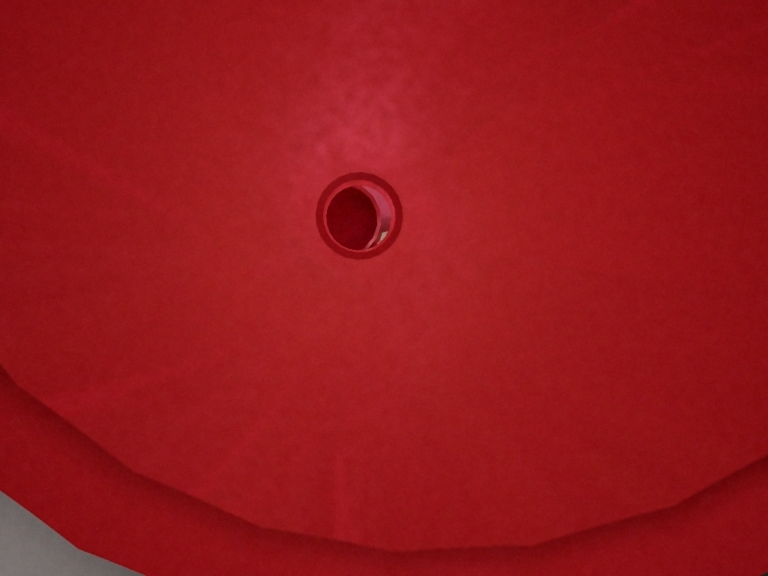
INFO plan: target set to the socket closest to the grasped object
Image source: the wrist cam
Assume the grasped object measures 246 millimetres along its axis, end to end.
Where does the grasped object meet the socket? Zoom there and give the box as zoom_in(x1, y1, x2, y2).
zoom_in(280, 130, 450, 300)
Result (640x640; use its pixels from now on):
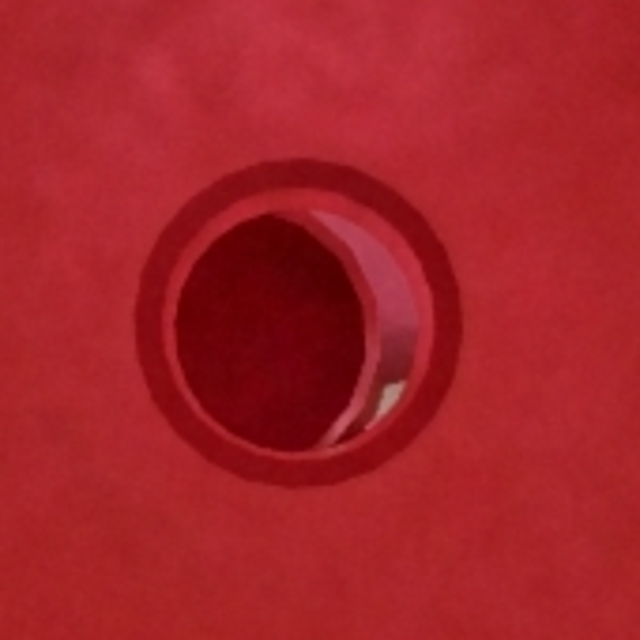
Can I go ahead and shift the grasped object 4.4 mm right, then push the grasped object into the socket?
No. That move goes the wrong way. Shift the grasped object 4.4 mm left. Then push it straight in.
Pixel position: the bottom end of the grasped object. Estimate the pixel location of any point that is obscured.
(296, 331)
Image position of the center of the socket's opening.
(236, 336)
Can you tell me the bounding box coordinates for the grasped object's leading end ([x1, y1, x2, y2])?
[174, 208, 418, 453]
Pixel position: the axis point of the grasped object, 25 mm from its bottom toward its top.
(298, 324)
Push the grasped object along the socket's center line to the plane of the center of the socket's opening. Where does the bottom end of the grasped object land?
(295, 331)
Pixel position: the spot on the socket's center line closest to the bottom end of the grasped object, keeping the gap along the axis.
(237, 336)
